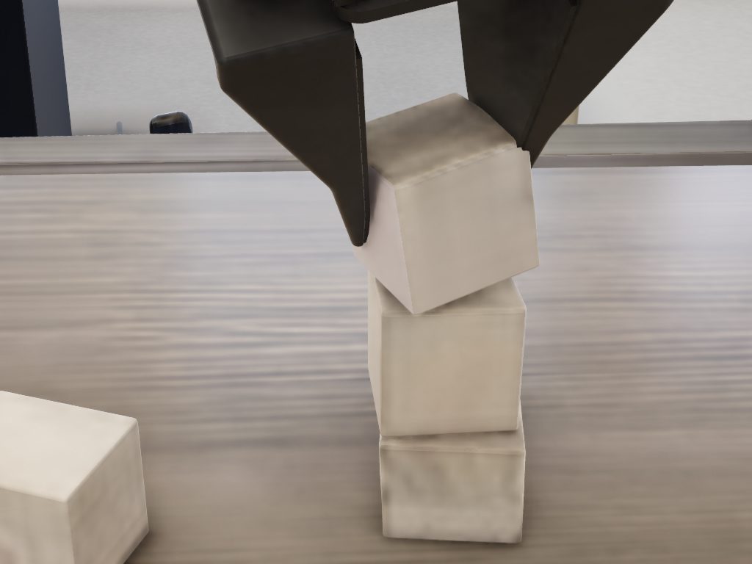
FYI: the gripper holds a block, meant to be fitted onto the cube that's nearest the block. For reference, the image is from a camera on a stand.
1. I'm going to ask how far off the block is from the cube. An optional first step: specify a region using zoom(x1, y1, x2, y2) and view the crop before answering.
zoom(230, 60, 570, 400)
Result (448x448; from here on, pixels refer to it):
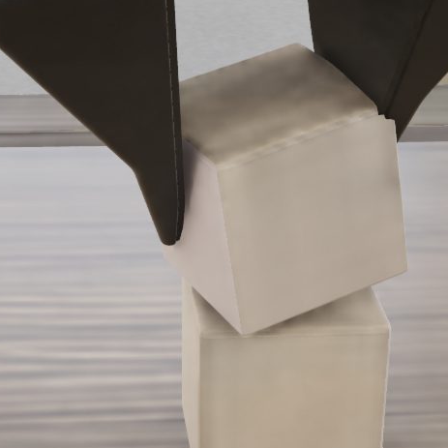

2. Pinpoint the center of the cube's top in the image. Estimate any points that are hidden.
(282, 284)

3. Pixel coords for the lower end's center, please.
(283, 264)

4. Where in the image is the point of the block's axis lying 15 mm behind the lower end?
(272, 179)

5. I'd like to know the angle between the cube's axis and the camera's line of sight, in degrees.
63

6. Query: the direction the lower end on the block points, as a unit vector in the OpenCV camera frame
[0.14, 0.84, 0.52]

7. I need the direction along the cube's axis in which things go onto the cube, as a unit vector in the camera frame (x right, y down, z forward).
[-0.01, 0.89, 0.46]

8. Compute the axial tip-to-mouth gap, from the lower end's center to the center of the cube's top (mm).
4

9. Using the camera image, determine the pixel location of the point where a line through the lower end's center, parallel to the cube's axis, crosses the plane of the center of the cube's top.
(282, 286)

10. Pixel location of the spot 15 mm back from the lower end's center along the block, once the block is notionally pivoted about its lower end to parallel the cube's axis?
(287, 175)

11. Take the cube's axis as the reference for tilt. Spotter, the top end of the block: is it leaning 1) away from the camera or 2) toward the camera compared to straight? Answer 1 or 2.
2

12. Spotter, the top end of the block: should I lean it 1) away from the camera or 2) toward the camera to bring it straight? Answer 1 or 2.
1

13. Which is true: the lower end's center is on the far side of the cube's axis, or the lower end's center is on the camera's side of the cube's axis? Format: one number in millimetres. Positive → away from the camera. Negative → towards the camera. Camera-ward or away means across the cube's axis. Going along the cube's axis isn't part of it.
-1

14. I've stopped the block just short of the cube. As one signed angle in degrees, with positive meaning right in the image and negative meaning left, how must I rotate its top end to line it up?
9°

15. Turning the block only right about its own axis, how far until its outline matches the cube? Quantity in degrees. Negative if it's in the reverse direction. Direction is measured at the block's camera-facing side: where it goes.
-20

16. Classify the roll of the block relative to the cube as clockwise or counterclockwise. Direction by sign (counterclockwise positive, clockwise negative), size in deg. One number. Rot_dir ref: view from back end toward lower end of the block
20

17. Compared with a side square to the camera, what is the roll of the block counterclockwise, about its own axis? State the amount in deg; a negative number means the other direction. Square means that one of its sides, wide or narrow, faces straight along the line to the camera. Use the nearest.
24

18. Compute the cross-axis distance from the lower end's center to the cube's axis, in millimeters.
1

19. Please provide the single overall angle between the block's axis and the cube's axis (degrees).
10
